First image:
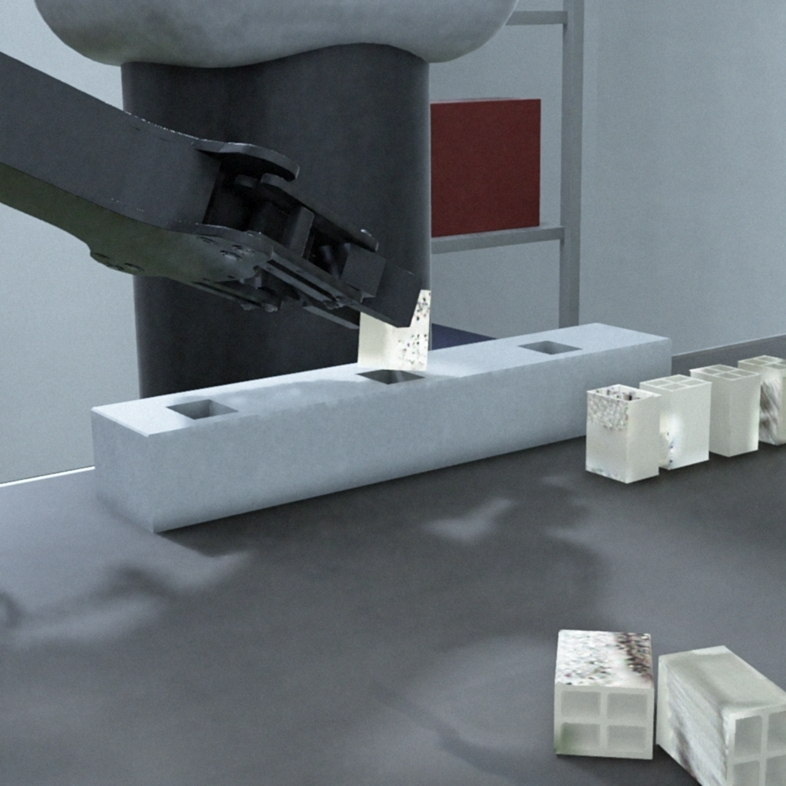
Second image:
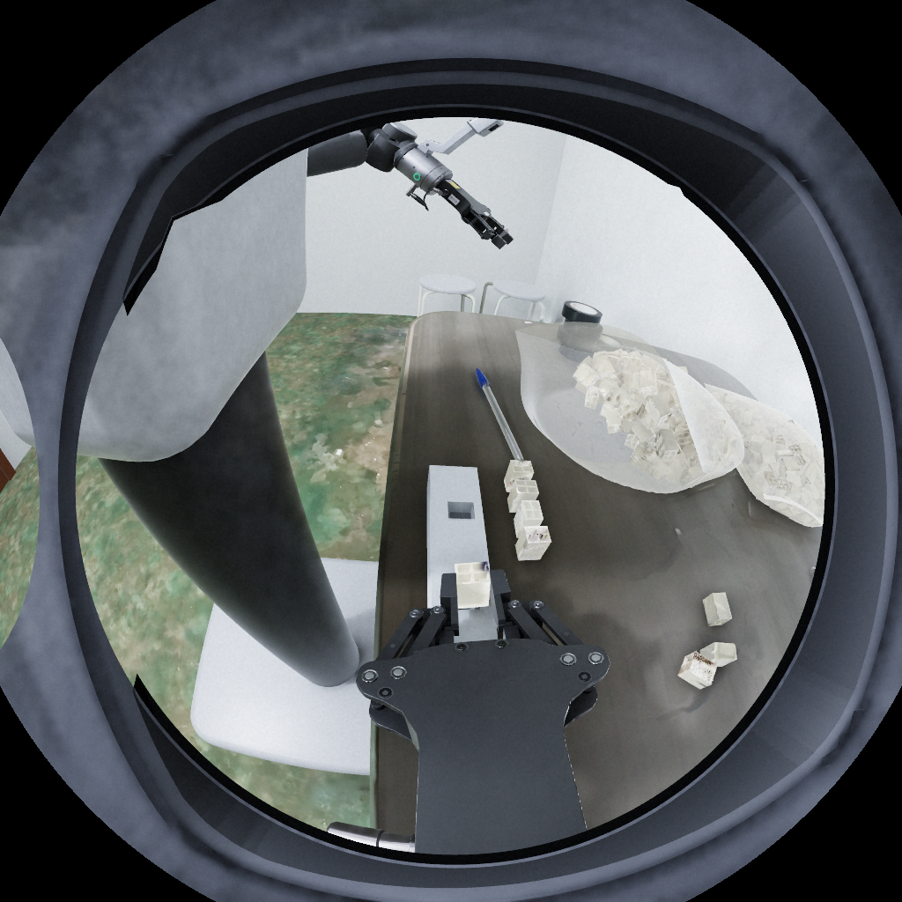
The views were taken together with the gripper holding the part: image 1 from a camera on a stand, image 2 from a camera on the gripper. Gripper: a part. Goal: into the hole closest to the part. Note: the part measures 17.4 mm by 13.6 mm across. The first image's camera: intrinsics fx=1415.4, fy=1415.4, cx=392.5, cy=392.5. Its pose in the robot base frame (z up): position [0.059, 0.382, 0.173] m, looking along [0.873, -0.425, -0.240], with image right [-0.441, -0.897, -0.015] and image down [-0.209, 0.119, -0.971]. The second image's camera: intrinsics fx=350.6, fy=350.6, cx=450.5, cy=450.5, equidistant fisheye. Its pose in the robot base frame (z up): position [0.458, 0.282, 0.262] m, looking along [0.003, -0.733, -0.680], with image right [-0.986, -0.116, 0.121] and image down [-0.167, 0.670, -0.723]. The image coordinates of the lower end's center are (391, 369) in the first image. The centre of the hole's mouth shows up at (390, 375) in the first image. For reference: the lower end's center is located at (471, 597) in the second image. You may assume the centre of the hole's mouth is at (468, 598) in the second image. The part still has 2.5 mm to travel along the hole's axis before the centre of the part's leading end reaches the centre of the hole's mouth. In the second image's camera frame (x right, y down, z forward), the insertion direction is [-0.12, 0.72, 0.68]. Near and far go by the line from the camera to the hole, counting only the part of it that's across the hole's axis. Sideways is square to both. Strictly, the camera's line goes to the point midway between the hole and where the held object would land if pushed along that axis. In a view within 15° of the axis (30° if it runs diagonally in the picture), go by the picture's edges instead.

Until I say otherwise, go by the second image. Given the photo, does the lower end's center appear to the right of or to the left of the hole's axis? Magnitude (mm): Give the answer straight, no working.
Right, 1.6 mm
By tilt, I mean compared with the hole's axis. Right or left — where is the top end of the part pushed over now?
It is pushed over to the left.
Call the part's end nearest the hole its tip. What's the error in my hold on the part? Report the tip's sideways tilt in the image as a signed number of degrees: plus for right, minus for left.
11°
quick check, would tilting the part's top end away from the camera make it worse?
yes
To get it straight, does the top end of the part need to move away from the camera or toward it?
Toward
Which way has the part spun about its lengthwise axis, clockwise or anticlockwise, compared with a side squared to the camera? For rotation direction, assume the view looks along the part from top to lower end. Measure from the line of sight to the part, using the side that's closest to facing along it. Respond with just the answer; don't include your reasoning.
Anticlockwise
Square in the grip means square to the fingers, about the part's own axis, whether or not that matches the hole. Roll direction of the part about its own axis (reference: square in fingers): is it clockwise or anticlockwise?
Anticlockwise
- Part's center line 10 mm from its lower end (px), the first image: (393, 335)
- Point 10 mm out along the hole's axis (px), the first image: (389, 343)
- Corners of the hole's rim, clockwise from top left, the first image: (354, 373), (391, 367), (426, 377), (388, 384)
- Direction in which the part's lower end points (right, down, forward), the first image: [-0.06, 1.00, 0.03]
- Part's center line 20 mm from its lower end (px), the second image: (472, 577)
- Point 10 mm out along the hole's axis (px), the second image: (471, 591)
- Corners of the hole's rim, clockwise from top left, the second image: (451, 587), (482, 587), (484, 609), (453, 609)
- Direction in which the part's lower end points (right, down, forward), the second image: [0.02, 0.84, 0.55]
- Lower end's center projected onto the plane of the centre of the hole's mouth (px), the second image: (470, 599)
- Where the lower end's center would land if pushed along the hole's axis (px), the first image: (391, 376)
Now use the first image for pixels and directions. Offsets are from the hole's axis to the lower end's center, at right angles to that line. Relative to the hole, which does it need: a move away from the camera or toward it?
away
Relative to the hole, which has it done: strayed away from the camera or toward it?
toward
